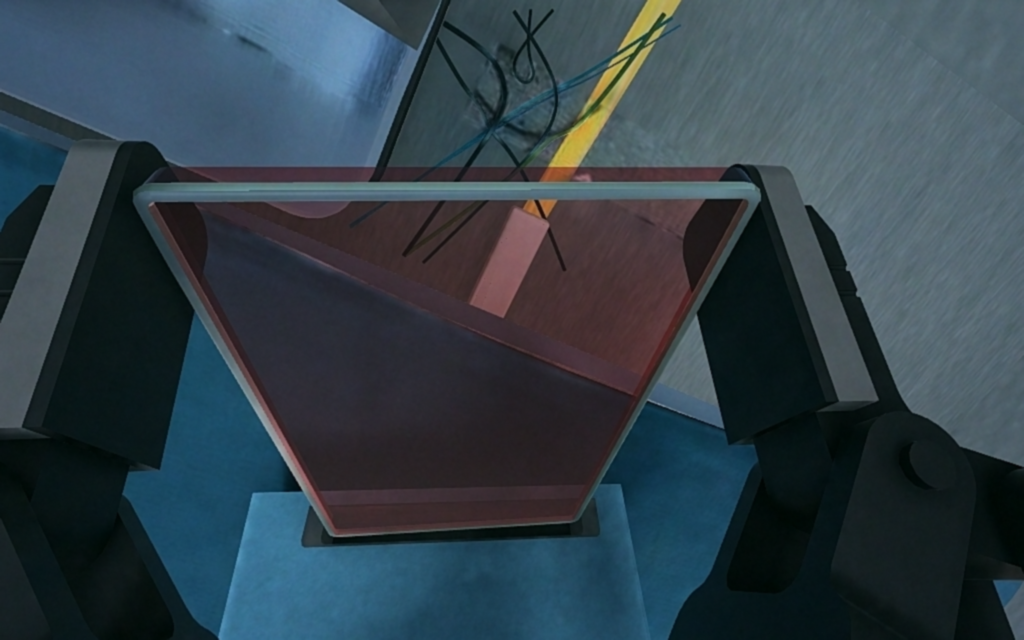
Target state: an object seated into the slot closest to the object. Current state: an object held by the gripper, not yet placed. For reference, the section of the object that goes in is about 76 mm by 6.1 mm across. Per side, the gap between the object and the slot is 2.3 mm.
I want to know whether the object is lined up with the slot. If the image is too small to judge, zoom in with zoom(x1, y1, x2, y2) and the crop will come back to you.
zoom(160, 0, 730, 570)
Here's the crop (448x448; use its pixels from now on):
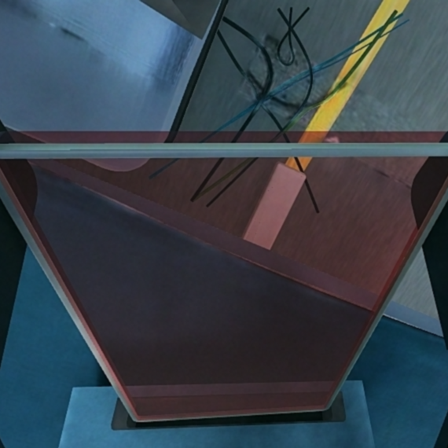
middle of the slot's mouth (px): x=232, y=409
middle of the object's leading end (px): x=234, y=409
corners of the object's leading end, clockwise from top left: x=138, y=407, x=324, y=396, x=327, y=411, x=136, y=423
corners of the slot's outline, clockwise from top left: x=130, y=398, x=329, y=393, x=333, y=420, x=125, y=427
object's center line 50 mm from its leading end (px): x=235, y=349
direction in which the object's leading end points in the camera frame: [-0.09, 0.66, 0.75]
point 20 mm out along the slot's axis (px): x=234, y=393
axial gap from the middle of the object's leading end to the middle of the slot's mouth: 2.5 mm
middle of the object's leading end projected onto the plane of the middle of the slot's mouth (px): x=234, y=411

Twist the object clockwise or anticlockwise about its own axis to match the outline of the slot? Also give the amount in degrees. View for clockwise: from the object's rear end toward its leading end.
clockwise, 1°

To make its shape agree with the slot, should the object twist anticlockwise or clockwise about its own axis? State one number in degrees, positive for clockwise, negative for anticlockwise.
1

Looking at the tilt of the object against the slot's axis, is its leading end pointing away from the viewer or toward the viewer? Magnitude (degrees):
toward, 4°

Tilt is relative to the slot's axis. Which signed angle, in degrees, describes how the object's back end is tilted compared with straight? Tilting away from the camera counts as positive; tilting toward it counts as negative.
+4°

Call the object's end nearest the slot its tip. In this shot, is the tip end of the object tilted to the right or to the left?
It's tilted to the right.

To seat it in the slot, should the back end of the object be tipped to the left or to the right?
right

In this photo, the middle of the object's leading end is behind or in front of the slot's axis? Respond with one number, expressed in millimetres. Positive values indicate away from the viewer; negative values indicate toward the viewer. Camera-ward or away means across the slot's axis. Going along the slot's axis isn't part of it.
-0.7

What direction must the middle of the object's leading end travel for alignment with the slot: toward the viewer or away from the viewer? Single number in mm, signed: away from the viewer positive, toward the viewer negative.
0.7
